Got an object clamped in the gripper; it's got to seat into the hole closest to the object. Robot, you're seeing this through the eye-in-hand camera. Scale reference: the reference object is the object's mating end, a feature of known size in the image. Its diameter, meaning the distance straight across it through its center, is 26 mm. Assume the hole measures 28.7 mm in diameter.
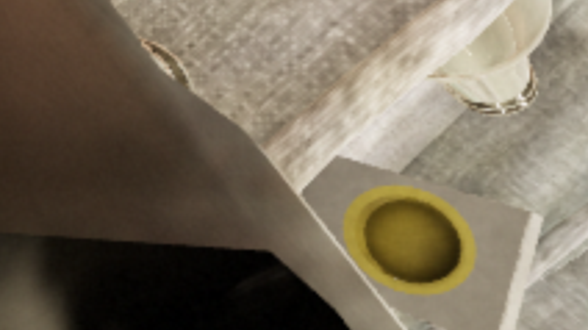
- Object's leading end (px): (136, 100)
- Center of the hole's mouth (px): (405, 238)
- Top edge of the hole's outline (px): (386, 195)
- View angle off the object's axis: 28.4 deg
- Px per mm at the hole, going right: 3.5

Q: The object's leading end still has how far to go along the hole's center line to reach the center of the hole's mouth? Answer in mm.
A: Can't tell exactly when looking along the axis: probably 177 to 212 mm. A look from the side would help.
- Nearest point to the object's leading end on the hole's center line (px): (122, 132)
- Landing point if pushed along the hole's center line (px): (413, 218)

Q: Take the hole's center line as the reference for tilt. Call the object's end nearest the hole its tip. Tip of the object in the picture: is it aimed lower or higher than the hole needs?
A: higher

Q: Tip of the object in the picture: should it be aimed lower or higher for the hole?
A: lower

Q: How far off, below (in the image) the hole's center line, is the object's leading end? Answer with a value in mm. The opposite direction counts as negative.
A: -6

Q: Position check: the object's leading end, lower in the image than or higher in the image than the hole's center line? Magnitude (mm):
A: Higher, 6 mm
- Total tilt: 10.0 deg
